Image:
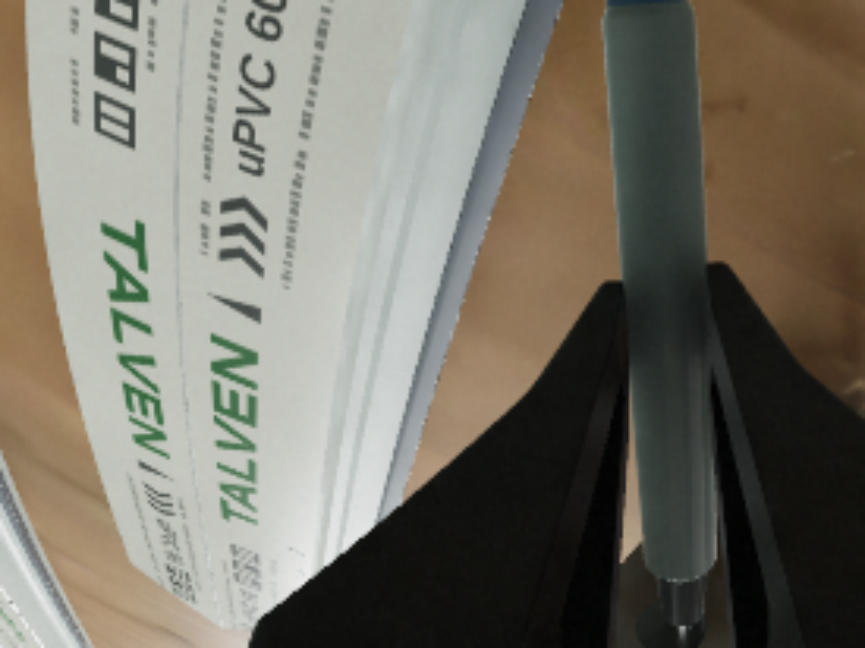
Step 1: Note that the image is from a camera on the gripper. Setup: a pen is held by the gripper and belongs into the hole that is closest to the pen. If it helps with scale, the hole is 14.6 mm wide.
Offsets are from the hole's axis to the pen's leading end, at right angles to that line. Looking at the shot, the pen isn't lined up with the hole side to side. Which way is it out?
Right
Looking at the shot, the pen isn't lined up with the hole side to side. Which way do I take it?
Left
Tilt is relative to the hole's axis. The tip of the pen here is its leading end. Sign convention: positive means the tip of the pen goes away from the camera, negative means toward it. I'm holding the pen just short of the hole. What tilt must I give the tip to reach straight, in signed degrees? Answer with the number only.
19
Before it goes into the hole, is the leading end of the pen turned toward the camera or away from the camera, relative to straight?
toward
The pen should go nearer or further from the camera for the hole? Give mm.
Further, 4.7 mm.
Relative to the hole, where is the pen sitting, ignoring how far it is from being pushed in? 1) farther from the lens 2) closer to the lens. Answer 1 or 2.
2
